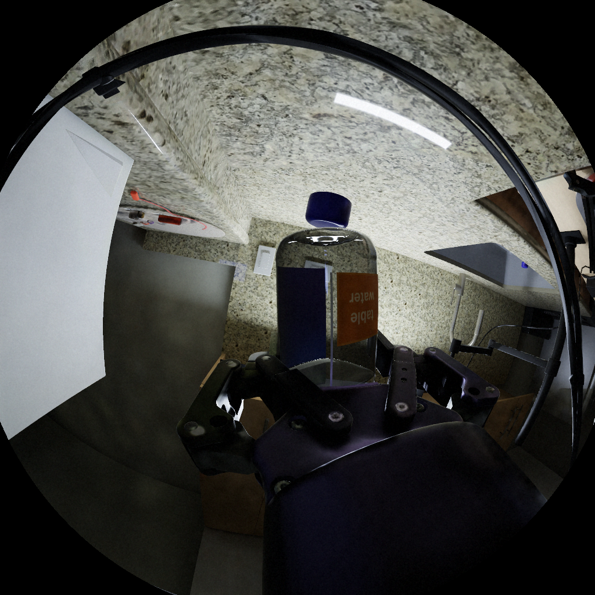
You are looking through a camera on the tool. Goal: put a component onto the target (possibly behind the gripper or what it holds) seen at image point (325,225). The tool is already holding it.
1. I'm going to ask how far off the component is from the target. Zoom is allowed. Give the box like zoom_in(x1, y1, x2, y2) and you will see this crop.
zoom_in(190, 200, 400, 410)
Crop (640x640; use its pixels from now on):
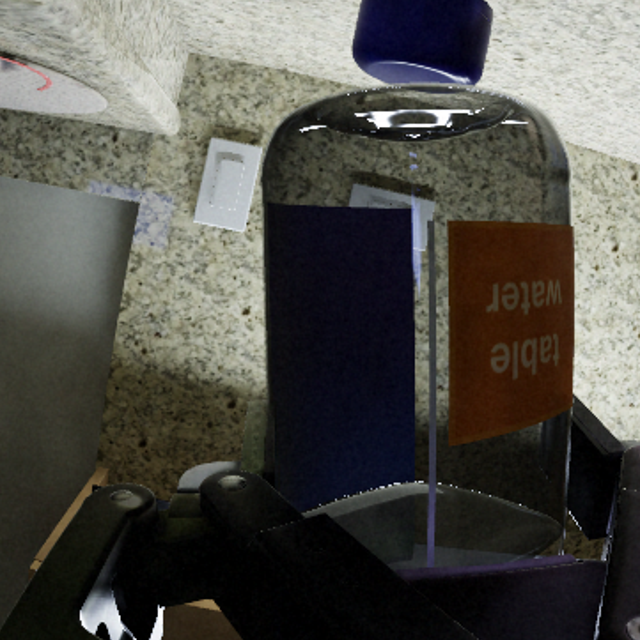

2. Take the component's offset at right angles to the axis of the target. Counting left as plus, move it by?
1.7 mm

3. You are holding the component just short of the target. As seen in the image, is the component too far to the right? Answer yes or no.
Yes
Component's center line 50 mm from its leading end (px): [419, 330]
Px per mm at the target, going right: 4.4
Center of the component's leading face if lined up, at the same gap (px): [407, 108]
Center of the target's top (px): [413, 79]

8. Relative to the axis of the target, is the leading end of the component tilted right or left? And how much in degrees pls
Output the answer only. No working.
Left, 13 degrees
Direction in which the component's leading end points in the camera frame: [-0.02, -1.00, -0.06]
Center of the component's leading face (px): [414, 109]
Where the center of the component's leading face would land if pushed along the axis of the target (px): [420, 80]
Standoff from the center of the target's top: 7.1 mm
